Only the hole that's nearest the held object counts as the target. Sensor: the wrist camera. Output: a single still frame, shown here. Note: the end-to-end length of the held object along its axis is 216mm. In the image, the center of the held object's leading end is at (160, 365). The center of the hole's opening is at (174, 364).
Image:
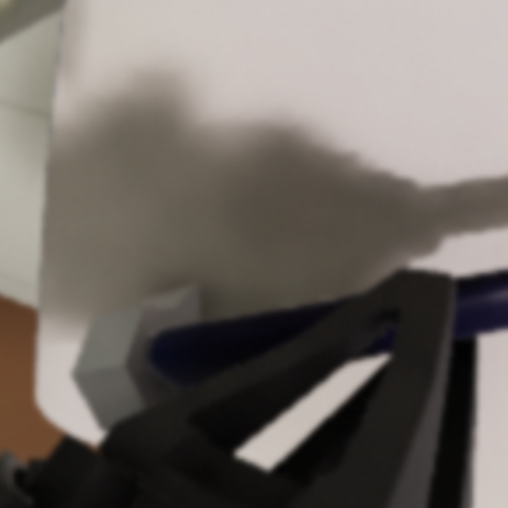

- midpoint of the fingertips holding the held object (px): (441, 303)
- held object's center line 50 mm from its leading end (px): (307, 337)
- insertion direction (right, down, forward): [-0.74, 0.14, 0.66]
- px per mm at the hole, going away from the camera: 2.2
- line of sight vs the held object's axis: 50 degrees
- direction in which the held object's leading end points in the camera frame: [-0.78, 0.15, 0.60]
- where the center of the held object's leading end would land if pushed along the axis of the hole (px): (157, 366)

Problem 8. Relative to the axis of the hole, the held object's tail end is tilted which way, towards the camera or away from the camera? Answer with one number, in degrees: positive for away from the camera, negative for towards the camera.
4

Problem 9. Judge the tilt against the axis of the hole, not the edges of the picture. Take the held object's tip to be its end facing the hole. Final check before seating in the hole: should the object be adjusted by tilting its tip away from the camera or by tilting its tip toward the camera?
It should be adjusted by tilting its tip 4° away from the camera.

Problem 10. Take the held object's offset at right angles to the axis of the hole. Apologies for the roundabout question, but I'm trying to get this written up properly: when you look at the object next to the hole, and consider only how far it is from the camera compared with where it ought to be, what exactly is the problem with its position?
It's too close to the camera

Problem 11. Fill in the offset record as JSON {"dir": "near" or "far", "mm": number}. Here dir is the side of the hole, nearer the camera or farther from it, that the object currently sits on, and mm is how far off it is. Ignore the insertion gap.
{"dir": "near", "mm": 7.3}
